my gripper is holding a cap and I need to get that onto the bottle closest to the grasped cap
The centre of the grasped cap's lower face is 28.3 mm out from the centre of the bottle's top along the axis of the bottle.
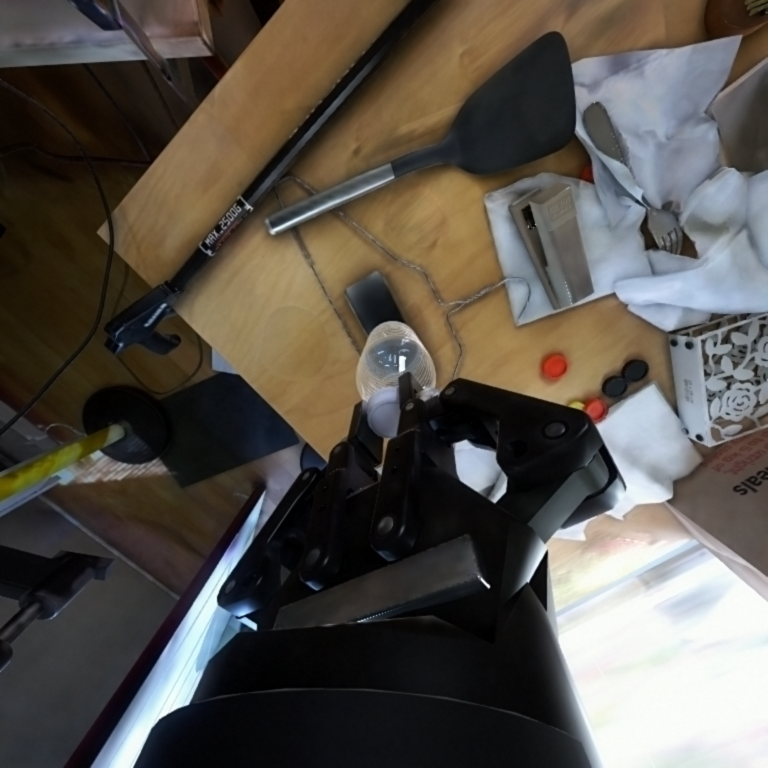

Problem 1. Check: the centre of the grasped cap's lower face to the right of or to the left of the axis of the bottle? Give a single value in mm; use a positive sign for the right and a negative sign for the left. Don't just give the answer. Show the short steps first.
Leading end at (391, 407), bottle at (397, 392)
Gap along the axis ≈ 28.3 mm
Pushed straight on, it lands at (391, 392)
Its miss has a component of 6.3 px to the left
Scale that way ≈ 1.51 px/mm
Offset = 6.3 / 1.51 = 4.2 mm
=> -4.2

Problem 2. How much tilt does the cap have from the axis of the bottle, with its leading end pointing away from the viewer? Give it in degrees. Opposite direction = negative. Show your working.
Leading end at (391, 407)
10 mm back along its center line: (392, 418)
If it were straight, that would be at (391, 414)
The difference has a component of 4.0 px away from the viewer
At about 1.72 px/mm, that's 4.0 / 1.72 = 2.3 mm
Its rear end leans asin(2.3 / 10) = 13° that way, so its leading end points toward the viewer
=> -13

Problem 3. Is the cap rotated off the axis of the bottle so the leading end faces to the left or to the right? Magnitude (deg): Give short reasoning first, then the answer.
Leading end at (391, 407)
10 mm back along its center line: (392, 418)
If it were straight, that would be at (391, 414)
The difference has a component of 0.1 px to the right
At about 1.86 px/mm, that's 0.1 / 1.86 = 0.1 mm
Its rear end leans asin(0.1 / 10) = 1° that way, so its leading end points to the left
=> Left, 1°

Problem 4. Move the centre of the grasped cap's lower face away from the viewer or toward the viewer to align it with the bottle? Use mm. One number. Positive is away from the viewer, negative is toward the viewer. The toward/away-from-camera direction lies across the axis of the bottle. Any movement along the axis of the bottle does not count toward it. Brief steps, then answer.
Leading end at (391, 407), bottle at (397, 392)
Gap along the axis ≈ 28.3 mm
Pushed straight on, it lands at (391, 392)
Its miss has a component of 1.2 px toward the viewer
Scale that way ≈ 1.44 px/mm
Offset = 1.2 / 1.44 = 0.8 mm
=> 0.8
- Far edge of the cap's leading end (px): (393, 427)
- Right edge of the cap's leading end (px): (416, 406)
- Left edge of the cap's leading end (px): (366, 409)
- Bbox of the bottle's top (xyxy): [376, 372, 418, 412]
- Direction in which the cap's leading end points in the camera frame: [-0.01, -0.50, 0.86]
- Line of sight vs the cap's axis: 35°
